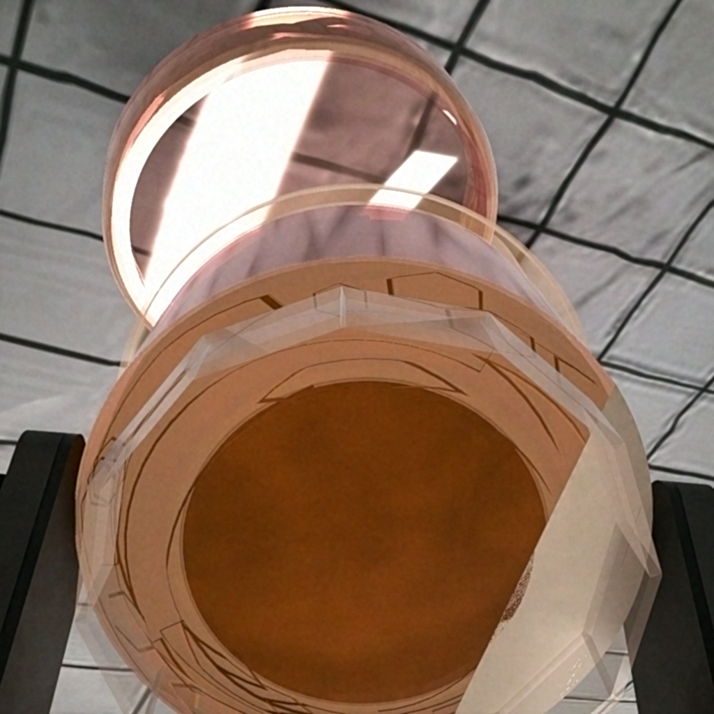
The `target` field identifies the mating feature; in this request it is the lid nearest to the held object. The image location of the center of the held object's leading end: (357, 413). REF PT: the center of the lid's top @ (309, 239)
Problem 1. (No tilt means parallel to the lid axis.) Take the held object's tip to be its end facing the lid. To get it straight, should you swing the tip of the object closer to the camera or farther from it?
closer
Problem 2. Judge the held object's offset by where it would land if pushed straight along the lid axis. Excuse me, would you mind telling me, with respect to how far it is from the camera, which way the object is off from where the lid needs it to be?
Too far from the camera
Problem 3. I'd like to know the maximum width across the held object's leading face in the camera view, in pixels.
458 px
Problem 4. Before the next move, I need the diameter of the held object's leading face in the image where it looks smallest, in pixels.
427 px
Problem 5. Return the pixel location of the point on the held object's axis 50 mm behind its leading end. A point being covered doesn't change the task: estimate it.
(365, 559)
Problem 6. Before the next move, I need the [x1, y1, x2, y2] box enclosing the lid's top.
[106, 42, 499, 387]
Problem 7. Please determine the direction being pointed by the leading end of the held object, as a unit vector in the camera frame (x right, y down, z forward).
[-0.02, -0.30, 0.95]
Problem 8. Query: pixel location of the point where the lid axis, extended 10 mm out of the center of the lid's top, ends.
(318, 268)
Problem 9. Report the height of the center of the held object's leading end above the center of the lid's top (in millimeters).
26 mm
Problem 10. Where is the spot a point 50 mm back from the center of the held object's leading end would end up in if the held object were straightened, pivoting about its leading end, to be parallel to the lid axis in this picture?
(427, 658)
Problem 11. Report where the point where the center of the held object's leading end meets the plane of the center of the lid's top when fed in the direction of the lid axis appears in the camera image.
(332, 327)
